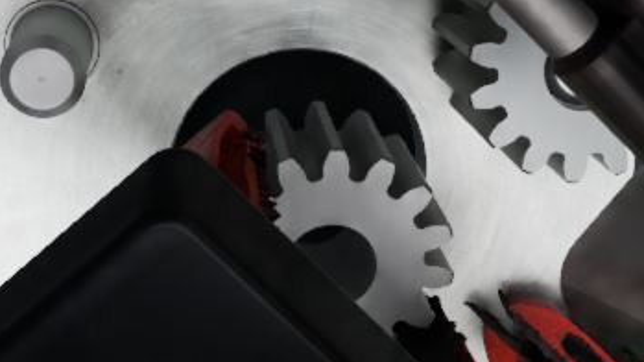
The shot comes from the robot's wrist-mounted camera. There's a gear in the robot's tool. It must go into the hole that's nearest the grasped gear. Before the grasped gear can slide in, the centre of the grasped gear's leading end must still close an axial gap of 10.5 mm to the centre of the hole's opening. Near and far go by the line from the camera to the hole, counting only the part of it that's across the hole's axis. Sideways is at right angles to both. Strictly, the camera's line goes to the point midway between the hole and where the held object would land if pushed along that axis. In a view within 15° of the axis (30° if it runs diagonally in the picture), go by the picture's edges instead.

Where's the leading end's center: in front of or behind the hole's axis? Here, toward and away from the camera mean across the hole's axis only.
Behind
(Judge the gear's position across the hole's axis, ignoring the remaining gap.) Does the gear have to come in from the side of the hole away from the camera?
Yes
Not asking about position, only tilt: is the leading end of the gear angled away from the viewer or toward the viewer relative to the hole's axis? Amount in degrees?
1 degree toward
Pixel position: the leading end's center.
(311, 207)
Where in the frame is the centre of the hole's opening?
(297, 175)
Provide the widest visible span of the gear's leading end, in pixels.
224
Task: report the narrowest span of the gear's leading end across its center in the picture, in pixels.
204
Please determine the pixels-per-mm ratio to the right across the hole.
5.1
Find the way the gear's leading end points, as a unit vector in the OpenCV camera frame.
[-0.06, -0.30, 0.95]
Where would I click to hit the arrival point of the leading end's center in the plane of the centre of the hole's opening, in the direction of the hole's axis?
(303, 188)
